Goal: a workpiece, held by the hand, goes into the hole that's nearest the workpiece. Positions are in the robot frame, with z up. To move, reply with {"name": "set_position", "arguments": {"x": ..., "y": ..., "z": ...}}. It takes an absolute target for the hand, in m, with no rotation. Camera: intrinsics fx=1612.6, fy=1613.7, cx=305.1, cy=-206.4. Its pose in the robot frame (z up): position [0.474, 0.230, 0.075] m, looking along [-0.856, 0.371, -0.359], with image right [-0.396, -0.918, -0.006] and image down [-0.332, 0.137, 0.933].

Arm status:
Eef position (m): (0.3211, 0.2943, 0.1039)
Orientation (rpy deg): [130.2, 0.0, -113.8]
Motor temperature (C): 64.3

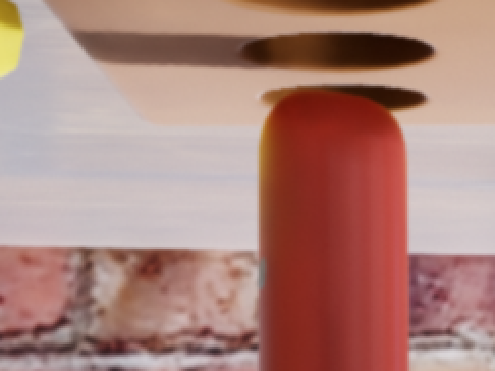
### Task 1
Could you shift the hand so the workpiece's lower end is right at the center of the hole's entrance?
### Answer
{"name": "set_position", "arguments": {"x": 0.3213, "y": 0.2937, "z": 0.0994}}
